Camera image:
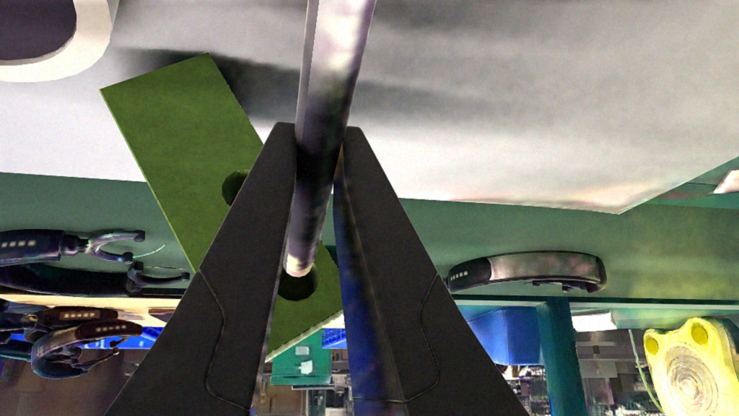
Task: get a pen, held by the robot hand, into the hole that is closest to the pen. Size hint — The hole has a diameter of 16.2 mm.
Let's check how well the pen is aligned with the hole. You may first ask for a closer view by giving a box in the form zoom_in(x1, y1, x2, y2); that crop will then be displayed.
zoom_in(260, 190, 380, 310)
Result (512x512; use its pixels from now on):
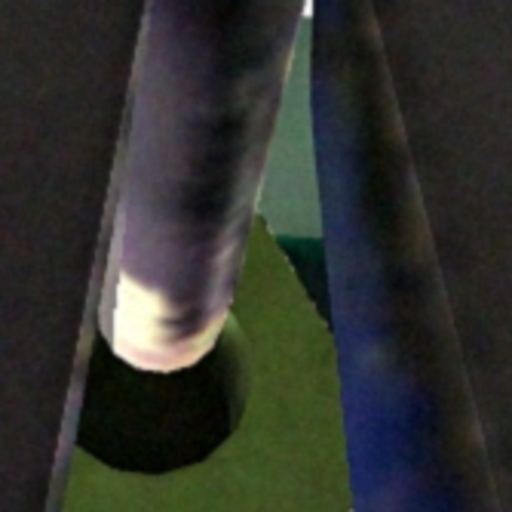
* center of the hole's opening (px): [152, 373]
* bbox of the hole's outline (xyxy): [50, 275, 252, 474]
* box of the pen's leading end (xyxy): [97, 259, 222, 376]
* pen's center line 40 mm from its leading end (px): [200, 82]

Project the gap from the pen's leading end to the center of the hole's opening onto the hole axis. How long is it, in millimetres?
Unclear when looking along the axis: roughly 6 to 23 mm. A look from the side would help.
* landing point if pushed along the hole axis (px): [155, 341]

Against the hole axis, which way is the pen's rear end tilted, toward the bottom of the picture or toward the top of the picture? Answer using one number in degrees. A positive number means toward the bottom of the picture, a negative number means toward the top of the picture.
-6

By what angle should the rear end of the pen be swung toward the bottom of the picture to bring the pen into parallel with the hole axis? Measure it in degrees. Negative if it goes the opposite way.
6

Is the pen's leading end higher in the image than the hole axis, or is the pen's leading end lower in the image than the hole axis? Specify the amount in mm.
higher, 2.6 mm
